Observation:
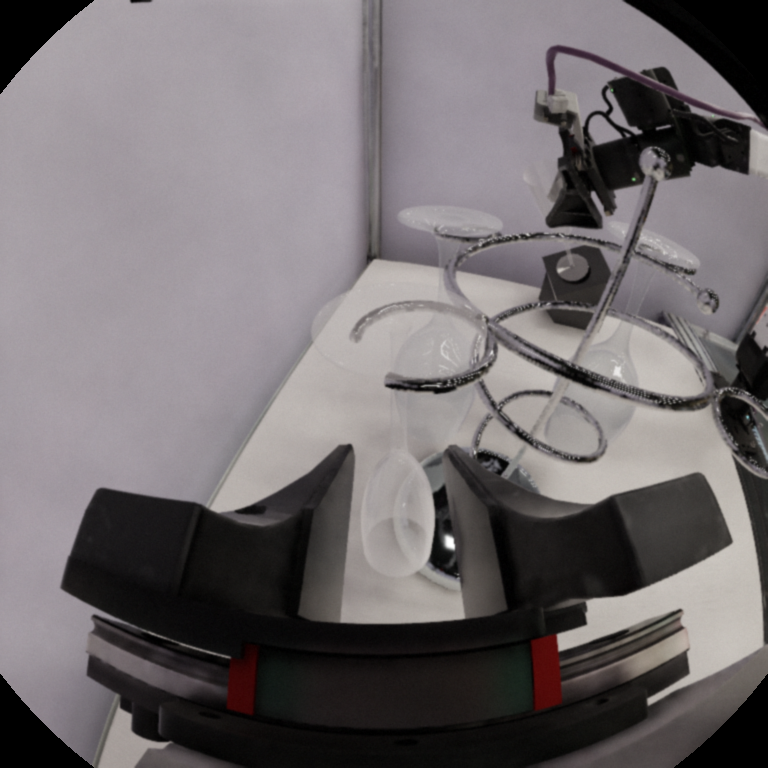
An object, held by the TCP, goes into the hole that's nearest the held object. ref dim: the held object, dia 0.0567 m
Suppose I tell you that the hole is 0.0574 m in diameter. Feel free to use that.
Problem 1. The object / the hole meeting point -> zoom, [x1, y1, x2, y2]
[490, 180, 660, 350]
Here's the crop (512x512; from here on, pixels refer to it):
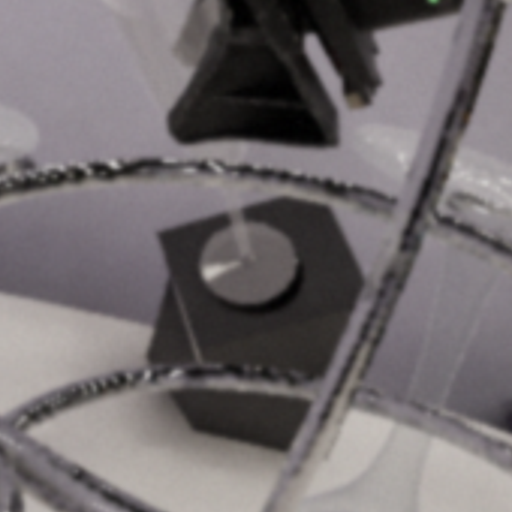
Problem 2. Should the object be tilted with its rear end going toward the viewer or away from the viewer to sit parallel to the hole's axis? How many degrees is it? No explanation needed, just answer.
Away, 2°
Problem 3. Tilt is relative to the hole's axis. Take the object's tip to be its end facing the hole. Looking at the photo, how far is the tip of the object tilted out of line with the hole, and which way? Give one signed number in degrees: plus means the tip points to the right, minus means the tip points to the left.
2°
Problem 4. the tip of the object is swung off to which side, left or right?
right
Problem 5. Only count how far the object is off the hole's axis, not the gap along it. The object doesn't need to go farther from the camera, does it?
No, it doesn't.
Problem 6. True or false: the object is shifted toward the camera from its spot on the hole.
False
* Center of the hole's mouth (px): [254, 273]
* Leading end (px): [248, 263]
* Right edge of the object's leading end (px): [295, 256]
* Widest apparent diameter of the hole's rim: 97 px
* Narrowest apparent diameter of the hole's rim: 80 px
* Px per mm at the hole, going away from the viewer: 1.4
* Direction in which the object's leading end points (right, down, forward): [0.59, 0.30, 0.75]
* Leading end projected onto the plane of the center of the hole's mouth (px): [248, 267]
